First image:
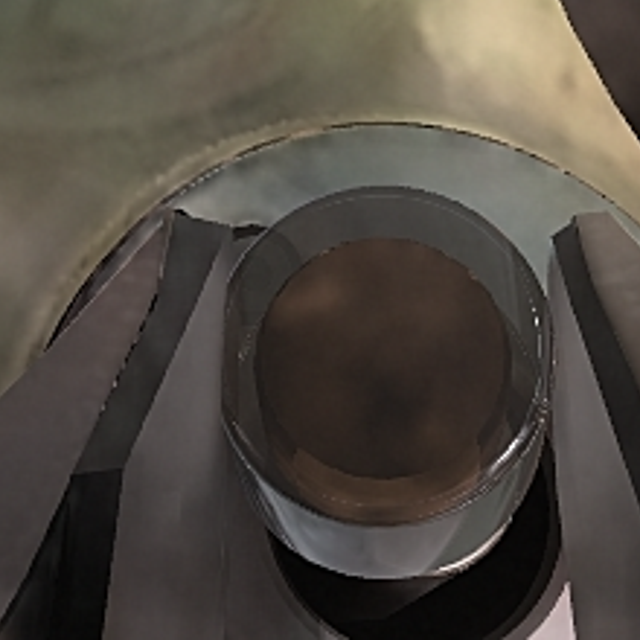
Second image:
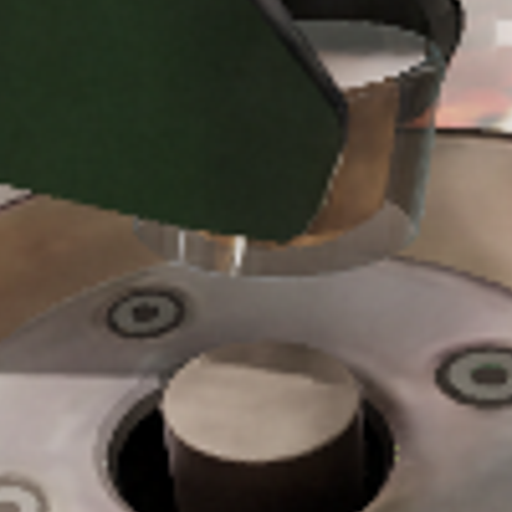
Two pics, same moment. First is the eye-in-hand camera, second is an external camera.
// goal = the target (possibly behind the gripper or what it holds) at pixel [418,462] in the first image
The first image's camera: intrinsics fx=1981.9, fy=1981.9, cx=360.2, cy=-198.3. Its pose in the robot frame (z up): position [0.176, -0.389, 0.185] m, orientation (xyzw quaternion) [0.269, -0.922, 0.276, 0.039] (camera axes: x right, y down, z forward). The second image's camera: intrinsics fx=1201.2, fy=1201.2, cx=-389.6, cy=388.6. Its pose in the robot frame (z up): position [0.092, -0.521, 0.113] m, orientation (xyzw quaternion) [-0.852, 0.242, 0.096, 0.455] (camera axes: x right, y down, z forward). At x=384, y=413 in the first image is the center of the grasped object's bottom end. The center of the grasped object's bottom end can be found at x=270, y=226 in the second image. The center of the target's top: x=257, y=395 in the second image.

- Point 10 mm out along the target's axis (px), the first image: x=449, y=437
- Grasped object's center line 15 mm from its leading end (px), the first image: x=382, y=352
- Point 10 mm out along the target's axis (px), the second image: x=249, y=322
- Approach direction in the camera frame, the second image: [0.38, 0.73, 0.57]
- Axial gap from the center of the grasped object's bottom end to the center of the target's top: 16.5 mm
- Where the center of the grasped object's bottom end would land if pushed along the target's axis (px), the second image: x=281, y=352
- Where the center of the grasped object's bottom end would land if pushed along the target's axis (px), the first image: x=339, y=457
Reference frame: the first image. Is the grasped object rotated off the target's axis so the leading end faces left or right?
Right
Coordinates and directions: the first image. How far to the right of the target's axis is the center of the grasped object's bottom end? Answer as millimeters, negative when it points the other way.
-6.9
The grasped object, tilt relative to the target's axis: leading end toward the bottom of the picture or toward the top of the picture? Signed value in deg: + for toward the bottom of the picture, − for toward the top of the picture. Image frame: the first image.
+3
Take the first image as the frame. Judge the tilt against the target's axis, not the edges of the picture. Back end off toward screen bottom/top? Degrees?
Toward screen top, 3°
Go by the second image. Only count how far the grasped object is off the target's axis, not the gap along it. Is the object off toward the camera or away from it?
away
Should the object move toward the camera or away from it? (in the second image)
toward
